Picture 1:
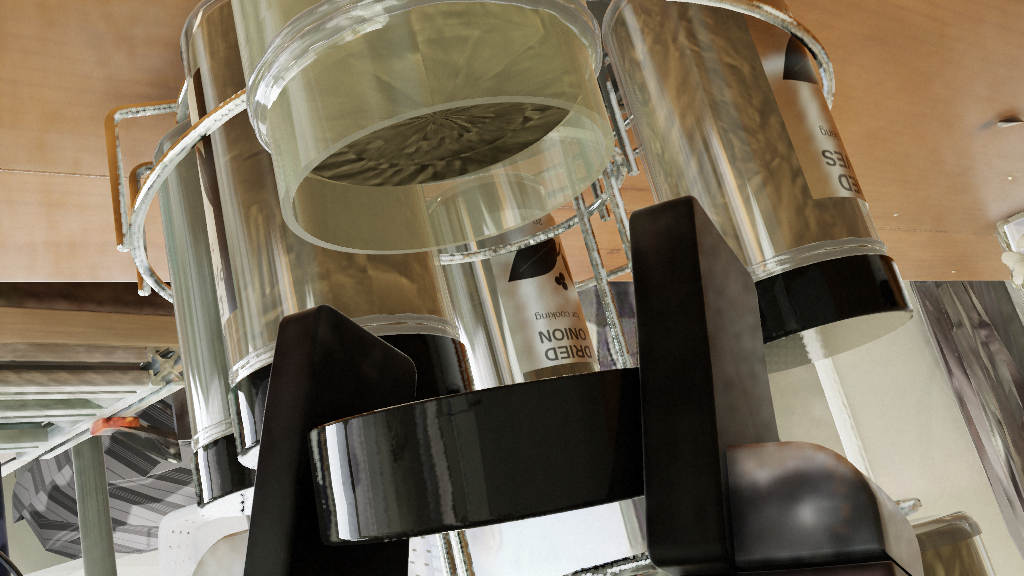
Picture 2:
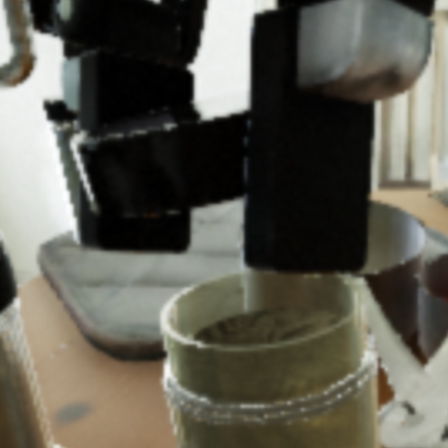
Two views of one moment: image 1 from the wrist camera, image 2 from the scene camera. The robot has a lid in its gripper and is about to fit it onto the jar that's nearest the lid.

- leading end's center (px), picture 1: [502, 402]
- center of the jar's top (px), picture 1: [452, 187]
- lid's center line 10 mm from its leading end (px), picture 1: [517, 488]
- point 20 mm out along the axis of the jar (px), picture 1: [490, 345]
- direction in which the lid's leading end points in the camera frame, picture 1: [-0.17, -0.97, 0.19]
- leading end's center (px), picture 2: [218, 178]
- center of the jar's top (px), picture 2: [263, 302]
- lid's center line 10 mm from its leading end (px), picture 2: [204, 122]
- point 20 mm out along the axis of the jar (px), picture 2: [250, 204]
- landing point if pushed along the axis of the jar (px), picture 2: [237, 307]
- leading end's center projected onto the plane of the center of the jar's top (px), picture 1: [454, 203]
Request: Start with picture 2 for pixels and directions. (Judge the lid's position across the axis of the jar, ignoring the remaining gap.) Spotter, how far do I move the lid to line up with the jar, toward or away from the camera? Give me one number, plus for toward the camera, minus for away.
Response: -0.9 mm
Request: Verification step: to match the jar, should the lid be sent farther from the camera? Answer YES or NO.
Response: YES
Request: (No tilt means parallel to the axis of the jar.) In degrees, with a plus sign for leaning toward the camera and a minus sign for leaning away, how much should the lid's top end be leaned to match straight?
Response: +3°
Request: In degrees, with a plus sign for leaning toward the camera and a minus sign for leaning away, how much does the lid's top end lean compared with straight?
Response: -3°
